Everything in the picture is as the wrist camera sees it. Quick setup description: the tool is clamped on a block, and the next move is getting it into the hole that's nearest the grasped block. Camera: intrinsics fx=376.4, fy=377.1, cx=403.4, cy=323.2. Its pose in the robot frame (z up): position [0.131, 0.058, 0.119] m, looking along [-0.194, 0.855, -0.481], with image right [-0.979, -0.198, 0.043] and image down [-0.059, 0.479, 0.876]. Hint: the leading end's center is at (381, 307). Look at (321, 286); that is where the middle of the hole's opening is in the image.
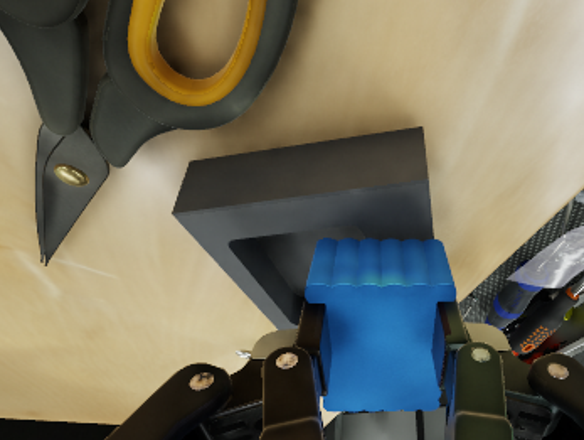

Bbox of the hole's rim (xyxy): [223, 223, 391, 327]
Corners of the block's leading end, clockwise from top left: (314, 237), (446, 237), (431, 359), (330, 362)

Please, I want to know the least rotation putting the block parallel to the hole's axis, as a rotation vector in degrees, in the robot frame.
[-20, -2, 0]

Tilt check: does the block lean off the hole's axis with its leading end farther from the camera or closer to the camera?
Farther
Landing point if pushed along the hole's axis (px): (381, 280)

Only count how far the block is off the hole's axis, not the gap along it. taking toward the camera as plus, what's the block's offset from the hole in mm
+6.1 mm

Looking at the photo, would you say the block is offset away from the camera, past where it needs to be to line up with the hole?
No
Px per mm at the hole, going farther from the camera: 1.3
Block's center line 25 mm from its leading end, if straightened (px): (382, 364)

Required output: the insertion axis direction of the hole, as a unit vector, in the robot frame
[0.00, 0.00, -1.00]

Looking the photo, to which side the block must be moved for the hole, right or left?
Left
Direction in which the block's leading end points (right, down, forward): [-0.07, -0.66, 0.75]
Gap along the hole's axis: 13.4 mm

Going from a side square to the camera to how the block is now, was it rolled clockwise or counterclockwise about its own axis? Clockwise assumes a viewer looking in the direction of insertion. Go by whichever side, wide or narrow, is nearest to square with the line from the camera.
Clockwise
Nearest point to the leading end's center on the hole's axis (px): (319, 313)

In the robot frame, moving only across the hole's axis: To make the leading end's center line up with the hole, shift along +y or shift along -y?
+y
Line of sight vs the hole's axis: 56°

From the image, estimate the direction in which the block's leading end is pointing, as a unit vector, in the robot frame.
[-0.04, 0.34, -0.94]

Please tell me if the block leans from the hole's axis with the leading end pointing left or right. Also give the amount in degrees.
Right, 1°

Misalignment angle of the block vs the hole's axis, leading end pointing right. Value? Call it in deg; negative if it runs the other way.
1

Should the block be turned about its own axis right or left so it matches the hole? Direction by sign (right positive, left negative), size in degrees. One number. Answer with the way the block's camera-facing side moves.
-11

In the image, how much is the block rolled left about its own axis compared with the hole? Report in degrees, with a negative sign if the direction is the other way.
-11
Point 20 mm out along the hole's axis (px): (318, 327)

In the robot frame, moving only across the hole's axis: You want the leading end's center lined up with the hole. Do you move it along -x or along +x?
+x
